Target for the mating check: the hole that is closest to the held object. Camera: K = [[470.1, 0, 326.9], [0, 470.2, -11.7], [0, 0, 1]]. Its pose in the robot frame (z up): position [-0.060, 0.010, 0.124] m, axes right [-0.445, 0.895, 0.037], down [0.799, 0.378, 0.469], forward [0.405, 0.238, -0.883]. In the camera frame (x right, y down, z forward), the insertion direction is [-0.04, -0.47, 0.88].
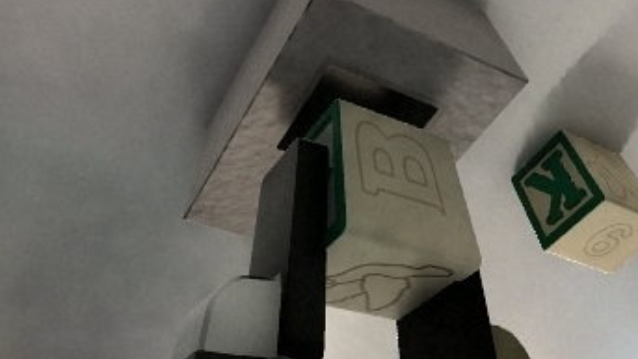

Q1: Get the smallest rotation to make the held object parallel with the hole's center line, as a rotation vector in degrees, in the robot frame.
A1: [3, -7, 0]

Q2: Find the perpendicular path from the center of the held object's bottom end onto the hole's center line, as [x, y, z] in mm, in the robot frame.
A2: [0.3, -0.6, 0.0]

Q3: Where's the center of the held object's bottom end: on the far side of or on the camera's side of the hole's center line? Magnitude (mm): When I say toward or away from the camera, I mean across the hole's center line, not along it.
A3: 0.1 mm to the far side

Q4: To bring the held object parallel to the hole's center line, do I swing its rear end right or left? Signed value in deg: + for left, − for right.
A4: -2

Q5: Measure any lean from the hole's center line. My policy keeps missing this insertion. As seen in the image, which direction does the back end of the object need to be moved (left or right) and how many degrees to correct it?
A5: Right, 2 degrees

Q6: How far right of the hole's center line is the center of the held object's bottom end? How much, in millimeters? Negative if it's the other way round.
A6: 0.7

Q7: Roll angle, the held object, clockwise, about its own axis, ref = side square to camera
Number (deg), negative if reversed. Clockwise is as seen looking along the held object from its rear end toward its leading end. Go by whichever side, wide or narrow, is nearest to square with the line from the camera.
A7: 35

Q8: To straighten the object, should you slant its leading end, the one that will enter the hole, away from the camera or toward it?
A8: away

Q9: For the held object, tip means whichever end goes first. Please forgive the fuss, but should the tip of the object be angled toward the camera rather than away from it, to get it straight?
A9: No

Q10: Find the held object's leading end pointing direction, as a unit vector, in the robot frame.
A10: [-0.12, -0.05, -0.99]

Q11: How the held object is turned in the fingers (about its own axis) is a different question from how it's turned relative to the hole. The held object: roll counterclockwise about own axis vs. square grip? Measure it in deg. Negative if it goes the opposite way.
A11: -2

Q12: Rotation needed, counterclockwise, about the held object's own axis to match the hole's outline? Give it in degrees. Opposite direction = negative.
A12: 1

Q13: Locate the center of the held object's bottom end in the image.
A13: [361, 151]

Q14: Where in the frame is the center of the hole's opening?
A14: [356, 128]

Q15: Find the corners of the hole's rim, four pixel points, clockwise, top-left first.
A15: [330, 64], [439, 108], [378, 183], [275, 148]

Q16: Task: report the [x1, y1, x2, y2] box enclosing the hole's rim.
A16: [275, 64, 439, 183]

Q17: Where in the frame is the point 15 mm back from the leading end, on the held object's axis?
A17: [367, 209]

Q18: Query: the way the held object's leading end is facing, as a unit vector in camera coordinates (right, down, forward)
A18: [-0.03, -0.58, 0.81]

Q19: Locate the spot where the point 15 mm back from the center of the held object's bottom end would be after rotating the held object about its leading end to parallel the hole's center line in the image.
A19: [368, 204]

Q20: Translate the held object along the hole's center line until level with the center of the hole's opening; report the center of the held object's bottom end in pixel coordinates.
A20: [358, 128]
